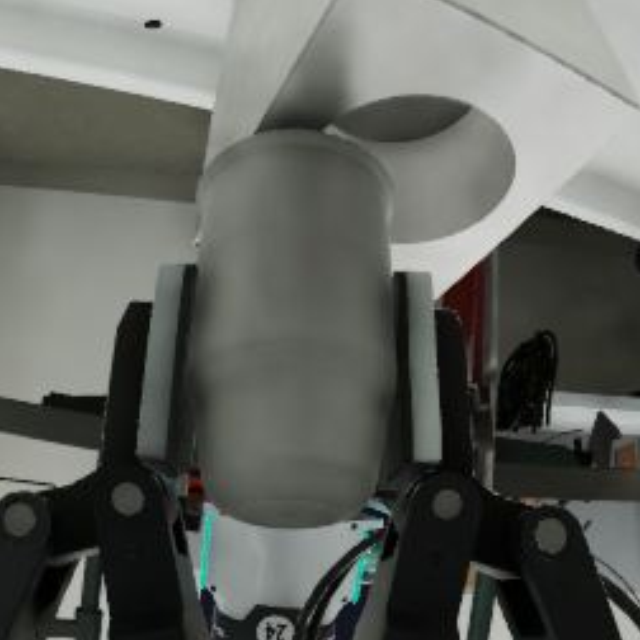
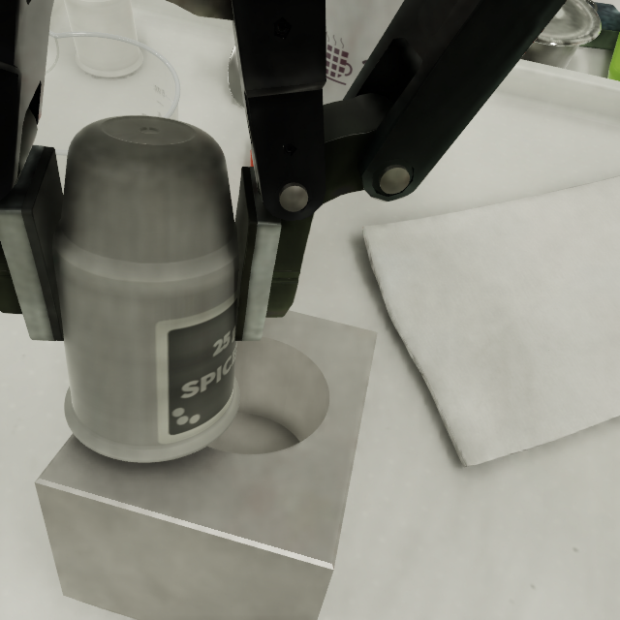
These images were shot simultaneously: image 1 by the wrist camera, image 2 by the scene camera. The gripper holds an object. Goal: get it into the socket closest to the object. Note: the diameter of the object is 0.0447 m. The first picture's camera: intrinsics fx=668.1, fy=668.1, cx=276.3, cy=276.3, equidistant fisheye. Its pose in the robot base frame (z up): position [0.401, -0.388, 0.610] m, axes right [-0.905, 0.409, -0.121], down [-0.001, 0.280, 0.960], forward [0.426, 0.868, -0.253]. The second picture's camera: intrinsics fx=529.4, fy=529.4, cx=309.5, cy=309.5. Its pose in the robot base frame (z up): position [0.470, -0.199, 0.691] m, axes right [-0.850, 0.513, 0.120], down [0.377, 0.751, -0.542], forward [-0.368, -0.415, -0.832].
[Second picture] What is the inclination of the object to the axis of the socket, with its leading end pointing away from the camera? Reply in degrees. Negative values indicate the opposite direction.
-2
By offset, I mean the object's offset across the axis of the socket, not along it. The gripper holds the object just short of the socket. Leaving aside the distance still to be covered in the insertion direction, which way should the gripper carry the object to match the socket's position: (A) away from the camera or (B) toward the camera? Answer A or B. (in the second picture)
A
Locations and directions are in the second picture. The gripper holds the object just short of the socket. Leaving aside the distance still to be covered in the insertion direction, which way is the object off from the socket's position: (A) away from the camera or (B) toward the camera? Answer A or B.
B
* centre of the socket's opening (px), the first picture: (410, 177)
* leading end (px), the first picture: (295, 198)
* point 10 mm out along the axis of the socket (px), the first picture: (414, 211)
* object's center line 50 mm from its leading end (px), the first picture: (291, 398)
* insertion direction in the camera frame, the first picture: [0.04, -0.82, 0.58]
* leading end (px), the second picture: (156, 400)
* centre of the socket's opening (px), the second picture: (248, 387)
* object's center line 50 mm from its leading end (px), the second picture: (151, 233)
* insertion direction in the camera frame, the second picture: [-0.15, 0.80, 0.58]
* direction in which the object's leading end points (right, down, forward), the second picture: [-0.14, 0.82, 0.56]
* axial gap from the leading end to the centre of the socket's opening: 2.2 mm
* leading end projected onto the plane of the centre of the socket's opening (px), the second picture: (156, 406)
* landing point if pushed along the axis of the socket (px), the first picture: (296, 191)
